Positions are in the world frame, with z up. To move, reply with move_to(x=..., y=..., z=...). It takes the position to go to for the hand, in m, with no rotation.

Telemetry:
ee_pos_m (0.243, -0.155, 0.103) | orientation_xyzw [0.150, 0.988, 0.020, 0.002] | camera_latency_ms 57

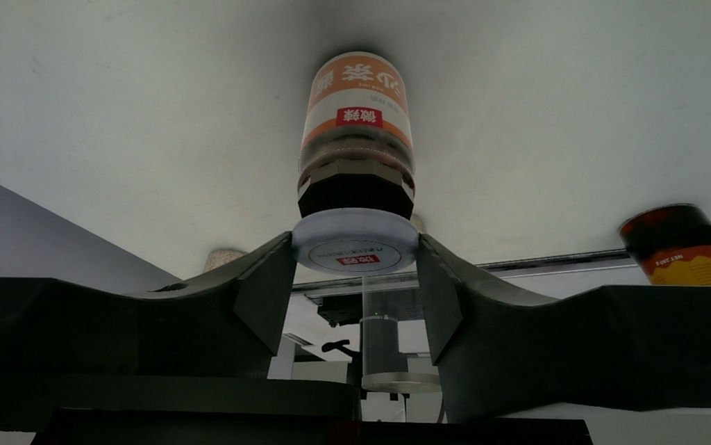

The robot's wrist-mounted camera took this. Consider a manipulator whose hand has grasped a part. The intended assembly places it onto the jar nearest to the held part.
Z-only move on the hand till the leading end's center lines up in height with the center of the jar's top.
move_to(x=0.243, y=-0.155, z=0.096)

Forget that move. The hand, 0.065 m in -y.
move_to(x=0.243, y=-0.220, z=0.103)
